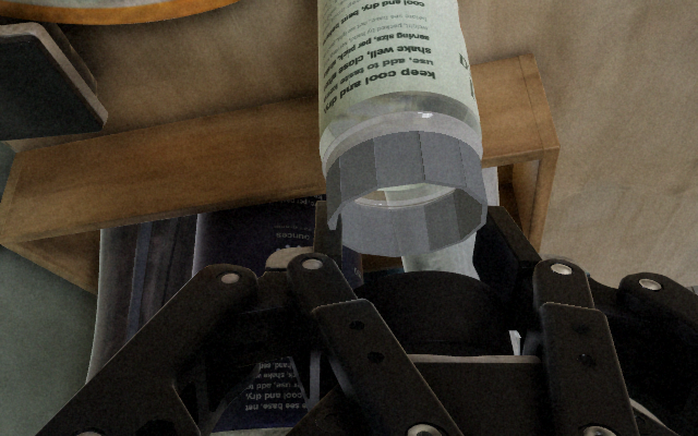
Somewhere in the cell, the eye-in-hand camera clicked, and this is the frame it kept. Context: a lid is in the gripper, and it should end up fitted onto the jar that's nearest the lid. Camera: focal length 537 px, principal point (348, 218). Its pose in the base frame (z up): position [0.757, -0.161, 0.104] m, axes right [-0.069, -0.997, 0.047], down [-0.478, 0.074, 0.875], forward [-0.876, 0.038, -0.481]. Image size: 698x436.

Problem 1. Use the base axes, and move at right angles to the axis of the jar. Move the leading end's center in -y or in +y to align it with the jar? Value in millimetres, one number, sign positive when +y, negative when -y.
0.7
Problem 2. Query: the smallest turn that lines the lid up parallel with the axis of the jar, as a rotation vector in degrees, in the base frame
[1, -12, 0]
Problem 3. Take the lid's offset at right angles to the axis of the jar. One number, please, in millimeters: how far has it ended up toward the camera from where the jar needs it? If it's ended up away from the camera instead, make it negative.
-20.3 mm
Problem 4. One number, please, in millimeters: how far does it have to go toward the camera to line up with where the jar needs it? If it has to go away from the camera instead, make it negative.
+20.3 mm
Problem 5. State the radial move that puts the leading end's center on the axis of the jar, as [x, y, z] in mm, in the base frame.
[20.3, 0.7, 0.0]
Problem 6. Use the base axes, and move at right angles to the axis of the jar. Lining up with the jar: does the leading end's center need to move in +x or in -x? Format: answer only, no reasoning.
+x
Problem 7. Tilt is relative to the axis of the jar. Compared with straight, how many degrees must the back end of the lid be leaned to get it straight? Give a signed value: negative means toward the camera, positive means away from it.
+12°
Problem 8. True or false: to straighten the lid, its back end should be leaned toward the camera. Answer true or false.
false
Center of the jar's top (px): (408, 223)
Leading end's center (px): (416, 319)
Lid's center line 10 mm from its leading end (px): (419, 351)
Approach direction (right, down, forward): [-0.05, -0.88, 0.48]
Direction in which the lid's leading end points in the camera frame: [-0.02, -0.76, 0.65]
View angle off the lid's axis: 61°
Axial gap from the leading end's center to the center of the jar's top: 20.2 mm
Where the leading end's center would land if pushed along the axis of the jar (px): (408, 254)
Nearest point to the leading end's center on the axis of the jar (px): (416, 294)
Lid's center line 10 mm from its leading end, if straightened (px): (420, 354)
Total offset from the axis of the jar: 20.4 mm
